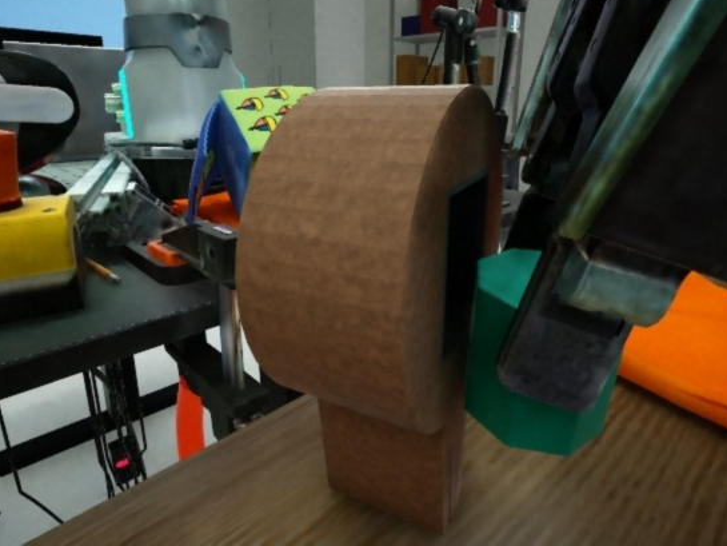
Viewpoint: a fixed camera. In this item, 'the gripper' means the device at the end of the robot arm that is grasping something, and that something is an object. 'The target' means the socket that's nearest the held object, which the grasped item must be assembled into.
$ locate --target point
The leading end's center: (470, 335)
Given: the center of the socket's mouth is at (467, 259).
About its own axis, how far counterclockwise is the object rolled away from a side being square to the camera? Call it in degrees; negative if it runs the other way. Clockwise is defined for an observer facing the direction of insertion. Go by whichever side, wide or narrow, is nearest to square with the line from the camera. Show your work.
Across its leading end, its midline runs from (464, 391) to (477, 272)
Square to the camera, that would run from (465, 410) to (476, 264)
So it's rolled about 35° counterclockwise
=> 35

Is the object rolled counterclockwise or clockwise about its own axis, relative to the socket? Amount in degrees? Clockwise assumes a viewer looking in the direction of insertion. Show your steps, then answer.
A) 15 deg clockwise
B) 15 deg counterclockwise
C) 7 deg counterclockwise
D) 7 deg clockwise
Across its leading end, its midline runs from (464, 391) to (477, 272)
Matched to the socket, that would run from (464, 396) to (477, 268)
So it's rolled about 7° counterclockwise
=> C

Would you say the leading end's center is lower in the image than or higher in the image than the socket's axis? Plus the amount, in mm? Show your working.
Leading end at (470, 335), socket at (467, 259)
Gap along the axis ≈ 4.1 mm
Pushed straight in, it lands at (456, 332)
Its miss has a component of 73.9 px down in the image
Scale that way ≈ 3.44 px/mm
Offset = 73.9 / 3.44 = 21.5 mm
=> Lower, 21.5 mm

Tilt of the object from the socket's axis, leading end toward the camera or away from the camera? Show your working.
If it were straight, the object would be seen about 78° from end-on
It's seen about 93° from end-on
Its back end leans 93 - 78 = 15° away from the camera, so its leading end points toward the camera
=> Toward

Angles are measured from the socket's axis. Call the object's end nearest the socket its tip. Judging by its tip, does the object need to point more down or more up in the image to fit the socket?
up

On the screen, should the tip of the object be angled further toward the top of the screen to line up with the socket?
Yes

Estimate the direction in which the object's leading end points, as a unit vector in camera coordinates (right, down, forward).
[-0.98, -0.08, 0.20]

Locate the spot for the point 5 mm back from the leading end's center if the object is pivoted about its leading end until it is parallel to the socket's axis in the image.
(488, 339)
